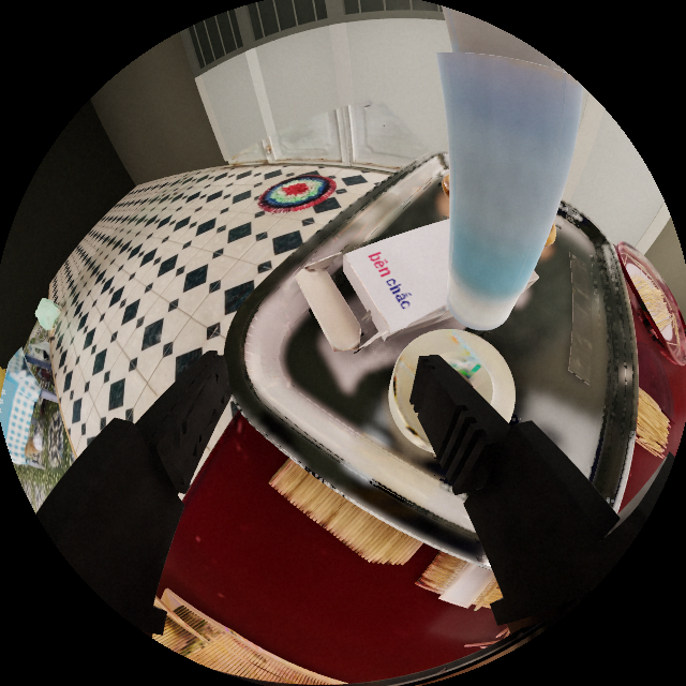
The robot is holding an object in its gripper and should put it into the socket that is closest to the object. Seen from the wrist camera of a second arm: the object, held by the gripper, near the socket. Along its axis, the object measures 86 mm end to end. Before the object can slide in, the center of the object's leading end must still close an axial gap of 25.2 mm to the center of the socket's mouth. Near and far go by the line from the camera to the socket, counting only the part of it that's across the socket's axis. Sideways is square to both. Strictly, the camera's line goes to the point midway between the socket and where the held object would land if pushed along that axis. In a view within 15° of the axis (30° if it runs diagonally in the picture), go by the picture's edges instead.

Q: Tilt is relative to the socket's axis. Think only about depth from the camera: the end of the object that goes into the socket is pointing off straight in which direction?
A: Away from the camera

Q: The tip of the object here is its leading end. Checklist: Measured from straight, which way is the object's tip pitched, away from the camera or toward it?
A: The tip is pitched 11° away from the camera.

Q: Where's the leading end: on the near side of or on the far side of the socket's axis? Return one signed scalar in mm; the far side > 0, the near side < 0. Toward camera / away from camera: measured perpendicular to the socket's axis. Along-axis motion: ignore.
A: 14.5

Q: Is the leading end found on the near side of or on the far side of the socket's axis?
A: Far side

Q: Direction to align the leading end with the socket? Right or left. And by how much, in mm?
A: Right, 12.4 mm

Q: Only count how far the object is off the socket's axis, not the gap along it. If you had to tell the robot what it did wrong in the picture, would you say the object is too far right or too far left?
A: I'd say it's too far left.

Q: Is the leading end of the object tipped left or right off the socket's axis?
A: Right
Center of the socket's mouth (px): (459, 386)
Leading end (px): (479, 299)
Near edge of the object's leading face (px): (461, 323)
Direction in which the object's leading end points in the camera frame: [0.30, 0.40, 0.87]
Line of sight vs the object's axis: 36°
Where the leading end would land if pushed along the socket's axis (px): (455, 338)
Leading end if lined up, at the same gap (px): (489, 357)
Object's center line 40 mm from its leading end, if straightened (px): (534, 180)
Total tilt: 12°
